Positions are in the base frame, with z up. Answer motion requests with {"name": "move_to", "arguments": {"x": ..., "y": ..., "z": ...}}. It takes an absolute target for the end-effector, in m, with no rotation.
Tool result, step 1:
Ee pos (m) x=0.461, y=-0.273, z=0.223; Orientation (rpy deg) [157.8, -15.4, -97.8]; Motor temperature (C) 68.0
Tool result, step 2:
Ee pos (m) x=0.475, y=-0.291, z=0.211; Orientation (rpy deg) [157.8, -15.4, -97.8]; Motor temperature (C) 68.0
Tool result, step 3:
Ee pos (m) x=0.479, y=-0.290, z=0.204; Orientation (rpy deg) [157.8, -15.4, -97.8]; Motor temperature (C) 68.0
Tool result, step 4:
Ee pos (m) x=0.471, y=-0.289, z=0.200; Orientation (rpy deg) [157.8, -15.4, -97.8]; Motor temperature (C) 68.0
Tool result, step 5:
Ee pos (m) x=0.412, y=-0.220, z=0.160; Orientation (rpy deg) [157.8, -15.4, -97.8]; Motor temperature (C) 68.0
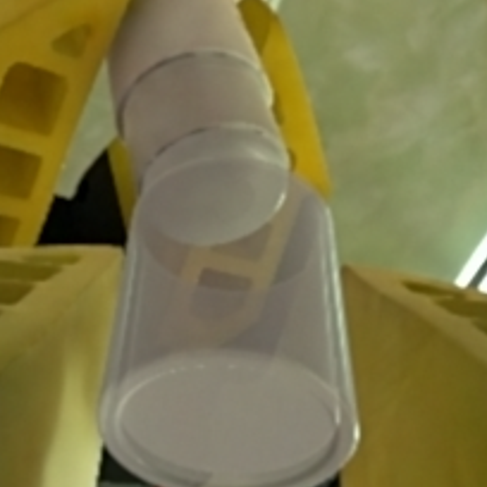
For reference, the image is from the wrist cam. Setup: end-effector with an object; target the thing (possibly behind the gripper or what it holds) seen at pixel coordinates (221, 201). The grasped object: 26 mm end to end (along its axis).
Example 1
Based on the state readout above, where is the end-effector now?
x=0.412, y=-0.220, z=0.160
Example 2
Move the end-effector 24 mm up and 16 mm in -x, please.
{"name": "move_to", "arguments": {"x": 0.396, "y": -0.220, "z": 0.184}}
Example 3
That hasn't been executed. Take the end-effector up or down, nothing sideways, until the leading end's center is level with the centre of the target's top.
{"name": "move_to", "arguments": {"x": 0.412, "y": -0.220, "z": 0.152}}
